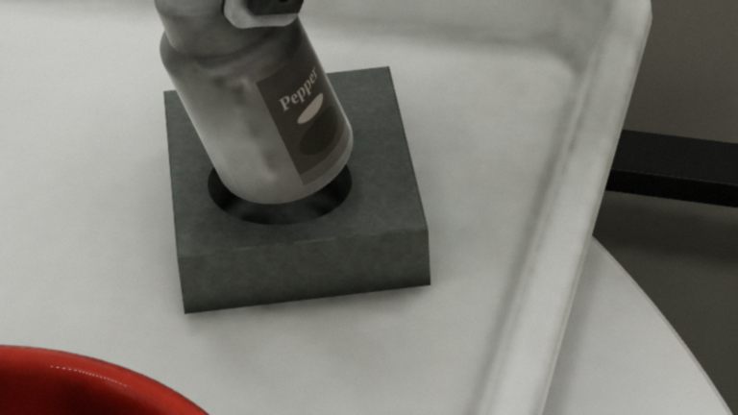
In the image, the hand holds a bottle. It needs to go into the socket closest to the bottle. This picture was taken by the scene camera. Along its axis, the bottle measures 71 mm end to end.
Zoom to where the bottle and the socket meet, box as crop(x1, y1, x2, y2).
crop(80, 0, 480, 400)
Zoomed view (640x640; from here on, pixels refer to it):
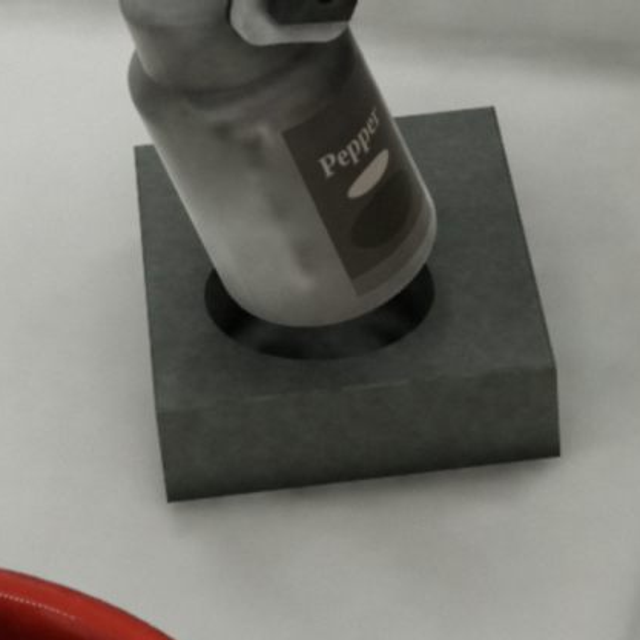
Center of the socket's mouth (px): [319, 290]
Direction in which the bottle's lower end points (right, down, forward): [0.29, 0.68, 0.68]
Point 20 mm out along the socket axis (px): [311, 202]
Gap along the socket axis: 8 mm
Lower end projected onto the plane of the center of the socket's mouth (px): [334, 283]
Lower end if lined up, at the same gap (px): [316, 256]

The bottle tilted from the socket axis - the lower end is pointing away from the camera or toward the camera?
Away

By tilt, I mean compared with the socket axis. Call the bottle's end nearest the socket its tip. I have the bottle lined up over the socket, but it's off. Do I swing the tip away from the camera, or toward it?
Toward the camera.

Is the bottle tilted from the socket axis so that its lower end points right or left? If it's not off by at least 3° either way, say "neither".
Right

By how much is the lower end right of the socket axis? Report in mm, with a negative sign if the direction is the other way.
3

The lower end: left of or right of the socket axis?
Right

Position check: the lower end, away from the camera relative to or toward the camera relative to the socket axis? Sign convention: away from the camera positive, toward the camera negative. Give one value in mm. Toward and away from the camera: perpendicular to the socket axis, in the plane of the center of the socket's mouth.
2

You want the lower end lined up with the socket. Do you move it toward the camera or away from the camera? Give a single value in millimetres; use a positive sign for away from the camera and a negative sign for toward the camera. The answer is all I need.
-2
